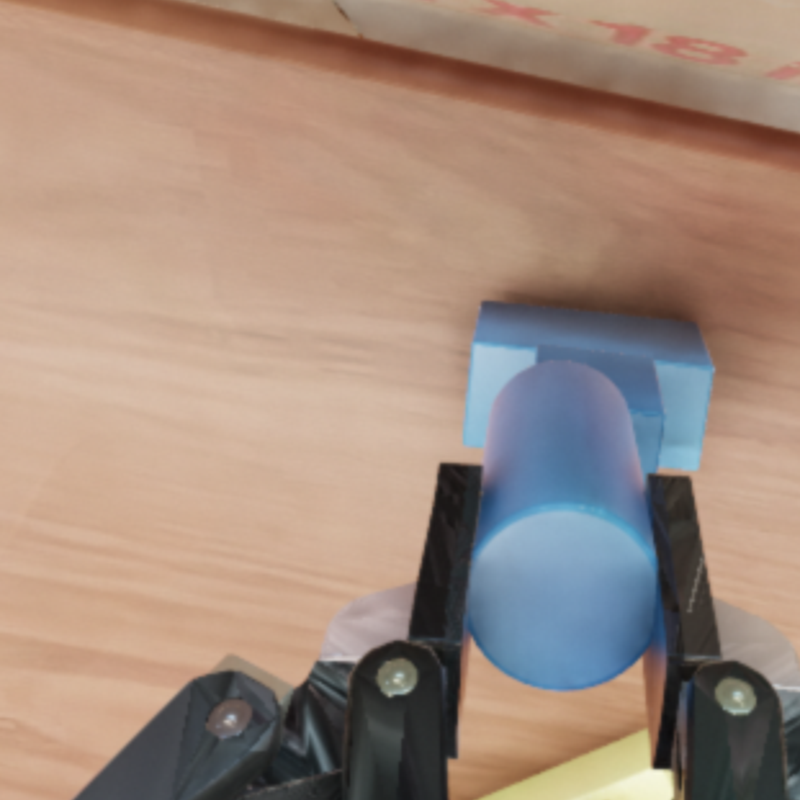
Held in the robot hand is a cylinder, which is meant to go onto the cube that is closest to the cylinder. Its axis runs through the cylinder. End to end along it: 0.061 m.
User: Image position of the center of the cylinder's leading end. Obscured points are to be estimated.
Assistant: [559, 427]
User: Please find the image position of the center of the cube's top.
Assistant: [591, 469]
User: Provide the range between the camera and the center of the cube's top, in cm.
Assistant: 22.2 cm
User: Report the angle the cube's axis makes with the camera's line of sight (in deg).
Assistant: 31
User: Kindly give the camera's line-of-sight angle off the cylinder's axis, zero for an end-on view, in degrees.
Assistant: 23
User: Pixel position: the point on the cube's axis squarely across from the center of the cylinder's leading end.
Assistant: [592, 483]
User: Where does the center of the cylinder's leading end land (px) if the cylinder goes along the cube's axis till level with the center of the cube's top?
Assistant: [559, 415]
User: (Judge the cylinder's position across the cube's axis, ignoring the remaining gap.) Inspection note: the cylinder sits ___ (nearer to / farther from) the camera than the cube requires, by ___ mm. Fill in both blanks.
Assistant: Nearer to, 13.1 mm
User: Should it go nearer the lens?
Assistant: No
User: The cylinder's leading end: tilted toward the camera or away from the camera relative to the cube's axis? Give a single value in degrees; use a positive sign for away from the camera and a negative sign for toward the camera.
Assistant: 5
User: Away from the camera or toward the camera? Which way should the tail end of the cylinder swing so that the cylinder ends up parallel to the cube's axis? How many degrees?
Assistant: 5° away
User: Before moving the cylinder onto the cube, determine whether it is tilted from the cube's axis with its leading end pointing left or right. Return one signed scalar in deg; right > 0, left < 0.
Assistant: -1
